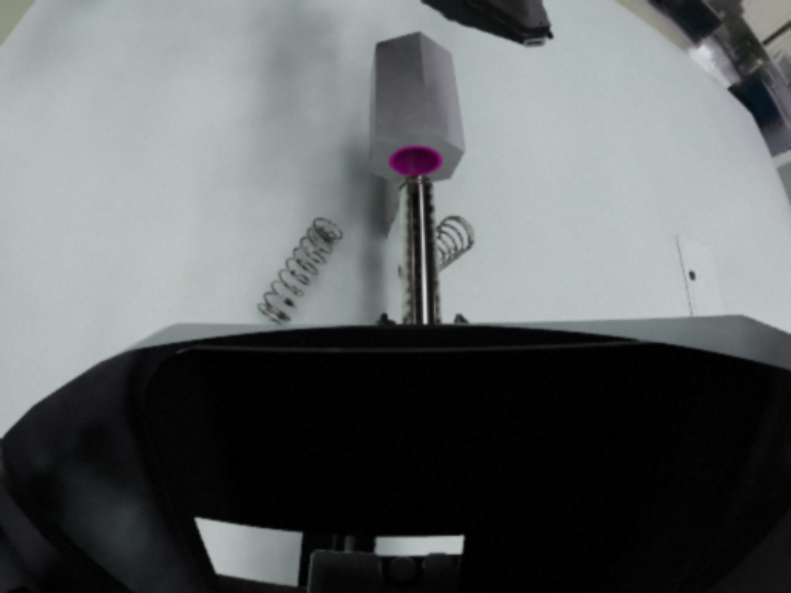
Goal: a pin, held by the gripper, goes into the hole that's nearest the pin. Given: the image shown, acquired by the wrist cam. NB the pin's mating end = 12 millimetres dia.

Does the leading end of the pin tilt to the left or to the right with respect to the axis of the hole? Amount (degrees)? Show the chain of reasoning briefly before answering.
Leading end at (416,184)
50 mm back along its center line: (421,320)
If it were straight, that would be at (421,324)
The difference has a component of 0.0 px to the left
At about 3.29 px/mm, that's 0.0 / 3.29 = 0.0 mm
Its rear end leans asin(0.0 / 50) = 0° that way
=> 0 degrees
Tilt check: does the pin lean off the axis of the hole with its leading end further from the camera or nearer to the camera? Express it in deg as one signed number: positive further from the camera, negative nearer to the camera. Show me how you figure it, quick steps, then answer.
Leading end at (416,184)
50 mm back along its center line: (421,320)
If it were straight, that would be at (421,324)
The difference has a component of 3.0 px nearer to the camera
At about 0.7 px/mm, that's 3.0 / 0.7 = 4.3 mm
Its rear end leans asin(4.3 / 50) = 5° that way, so its leading end points further from the camera
=> 5
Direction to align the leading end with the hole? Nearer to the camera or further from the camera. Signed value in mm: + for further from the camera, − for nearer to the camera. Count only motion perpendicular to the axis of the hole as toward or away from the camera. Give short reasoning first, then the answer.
Leading end at (416,184), hole at (415,161)
Gap along the axis ≈ 7.2 mm
Pushed straight in, it lands at (415,167)
Its miss has a component of 5.9 px further from the camera
Scale that way ≈ 1.57 px/mm
Offset = 5.9 / 1.57 = 3.8 mm
=> -3.8
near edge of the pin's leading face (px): (416,173)
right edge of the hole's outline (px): (438,160)
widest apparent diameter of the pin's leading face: 34 px
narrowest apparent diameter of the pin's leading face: 20 px
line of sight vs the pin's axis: 53 degrees
